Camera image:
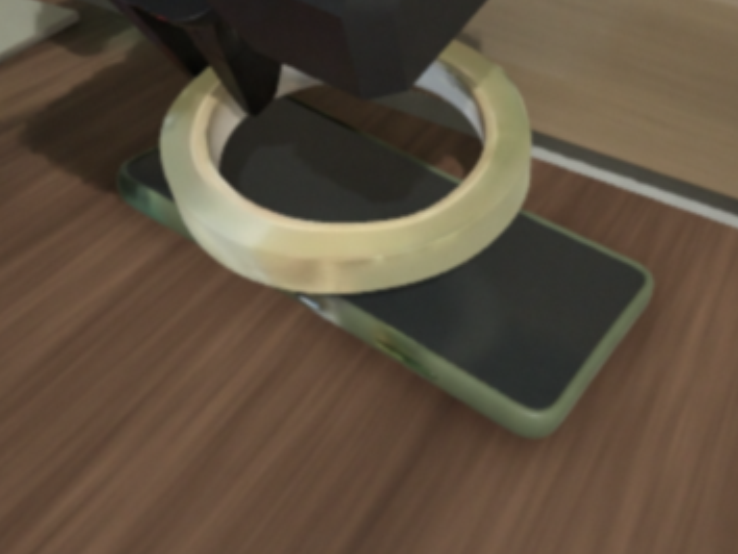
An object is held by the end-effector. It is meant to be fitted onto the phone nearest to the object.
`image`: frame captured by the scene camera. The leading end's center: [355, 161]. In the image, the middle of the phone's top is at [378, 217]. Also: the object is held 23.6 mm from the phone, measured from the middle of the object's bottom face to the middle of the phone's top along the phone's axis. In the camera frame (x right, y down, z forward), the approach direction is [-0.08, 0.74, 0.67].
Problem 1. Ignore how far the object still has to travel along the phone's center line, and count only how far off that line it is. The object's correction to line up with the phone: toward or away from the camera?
Away
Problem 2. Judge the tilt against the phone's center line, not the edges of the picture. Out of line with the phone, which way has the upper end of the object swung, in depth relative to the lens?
Toward the lens
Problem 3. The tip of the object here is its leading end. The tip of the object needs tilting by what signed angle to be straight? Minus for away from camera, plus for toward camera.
+9°
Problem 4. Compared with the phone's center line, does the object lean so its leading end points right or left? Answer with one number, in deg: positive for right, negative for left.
7
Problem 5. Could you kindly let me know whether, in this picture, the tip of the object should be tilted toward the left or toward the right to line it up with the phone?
The tip should be tilted toward the left.
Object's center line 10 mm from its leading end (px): [351, 135]
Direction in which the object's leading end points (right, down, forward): [0.03, 0.62, 0.78]
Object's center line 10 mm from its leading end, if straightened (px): [356, 131]
